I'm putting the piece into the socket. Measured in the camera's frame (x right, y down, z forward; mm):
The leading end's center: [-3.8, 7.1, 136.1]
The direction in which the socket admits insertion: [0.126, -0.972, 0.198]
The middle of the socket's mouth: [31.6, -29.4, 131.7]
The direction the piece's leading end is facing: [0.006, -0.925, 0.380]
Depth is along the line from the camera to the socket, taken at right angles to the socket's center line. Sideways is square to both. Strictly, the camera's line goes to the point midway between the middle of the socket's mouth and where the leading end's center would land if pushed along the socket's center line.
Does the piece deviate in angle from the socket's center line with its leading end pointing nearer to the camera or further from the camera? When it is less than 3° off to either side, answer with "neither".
Further

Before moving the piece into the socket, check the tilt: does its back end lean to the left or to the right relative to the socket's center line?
Right

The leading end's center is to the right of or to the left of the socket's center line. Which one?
Left

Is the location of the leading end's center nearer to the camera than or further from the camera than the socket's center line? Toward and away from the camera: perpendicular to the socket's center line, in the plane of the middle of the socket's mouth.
Further
